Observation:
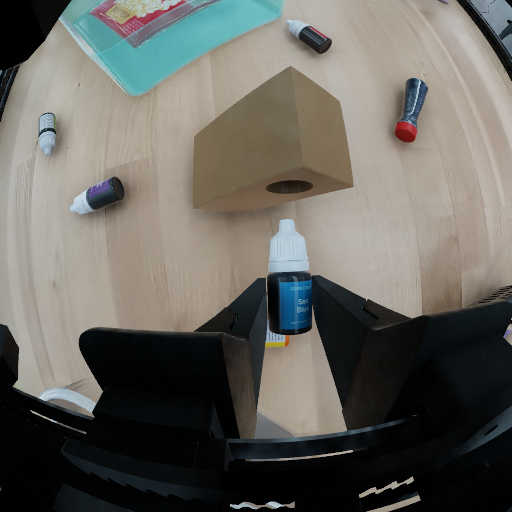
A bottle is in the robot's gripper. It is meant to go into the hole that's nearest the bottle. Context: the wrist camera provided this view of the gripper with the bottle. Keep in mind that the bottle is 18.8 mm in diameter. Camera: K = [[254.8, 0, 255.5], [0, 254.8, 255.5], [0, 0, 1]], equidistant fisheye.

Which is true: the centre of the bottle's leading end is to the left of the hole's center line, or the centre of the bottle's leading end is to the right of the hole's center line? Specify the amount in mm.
left, 2.2 mm
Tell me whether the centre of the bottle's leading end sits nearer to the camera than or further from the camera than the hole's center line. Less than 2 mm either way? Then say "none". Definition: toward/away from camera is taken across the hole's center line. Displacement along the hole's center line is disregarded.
nearer
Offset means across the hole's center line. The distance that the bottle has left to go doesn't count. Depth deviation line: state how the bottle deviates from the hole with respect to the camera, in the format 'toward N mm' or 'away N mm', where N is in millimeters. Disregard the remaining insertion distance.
toward 3.3 mm
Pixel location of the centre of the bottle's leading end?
(286, 219)
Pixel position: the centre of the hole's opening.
(289, 187)
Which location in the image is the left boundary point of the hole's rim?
(265, 189)
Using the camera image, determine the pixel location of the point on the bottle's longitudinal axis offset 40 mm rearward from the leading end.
(290, 313)
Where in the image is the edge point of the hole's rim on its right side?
(313, 186)
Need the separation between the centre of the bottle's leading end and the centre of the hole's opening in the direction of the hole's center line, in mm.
15.2 mm
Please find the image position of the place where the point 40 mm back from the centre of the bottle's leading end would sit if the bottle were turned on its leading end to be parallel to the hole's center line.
(290, 313)
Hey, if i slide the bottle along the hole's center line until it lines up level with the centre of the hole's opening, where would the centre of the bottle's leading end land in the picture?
(284, 185)
